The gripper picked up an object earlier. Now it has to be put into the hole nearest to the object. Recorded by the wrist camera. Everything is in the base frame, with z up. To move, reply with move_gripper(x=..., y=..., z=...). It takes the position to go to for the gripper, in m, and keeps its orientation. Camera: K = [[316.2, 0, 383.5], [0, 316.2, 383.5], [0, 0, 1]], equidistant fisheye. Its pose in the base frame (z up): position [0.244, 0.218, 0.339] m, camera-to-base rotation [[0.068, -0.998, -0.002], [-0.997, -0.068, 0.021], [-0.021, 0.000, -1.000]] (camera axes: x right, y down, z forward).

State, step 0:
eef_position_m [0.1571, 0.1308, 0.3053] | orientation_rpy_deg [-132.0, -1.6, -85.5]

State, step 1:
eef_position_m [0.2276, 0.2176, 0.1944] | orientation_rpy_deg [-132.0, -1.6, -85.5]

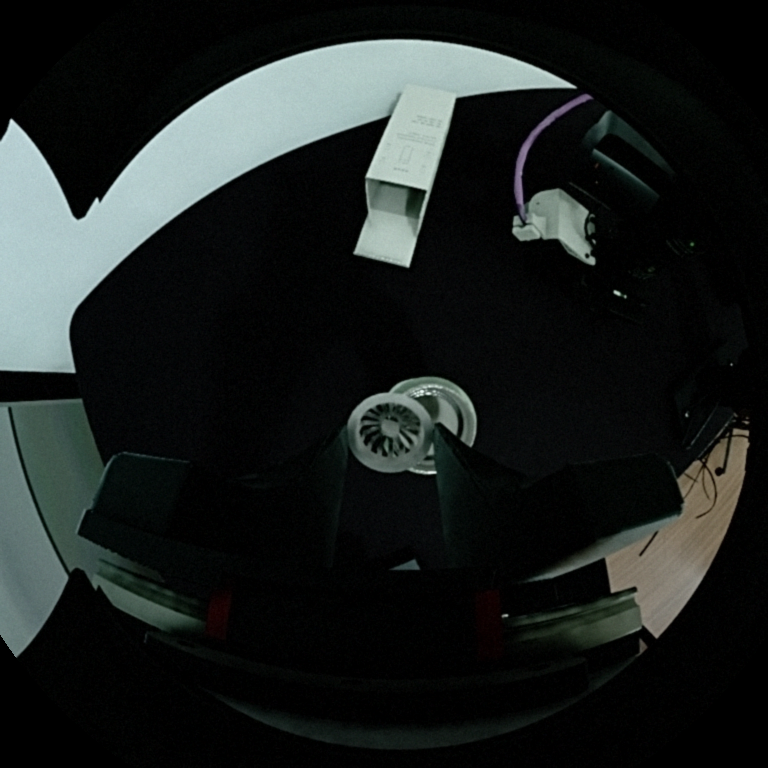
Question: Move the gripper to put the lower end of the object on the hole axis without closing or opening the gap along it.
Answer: move_gripper(x=0.2236, y=0.1942, z=0.1944)
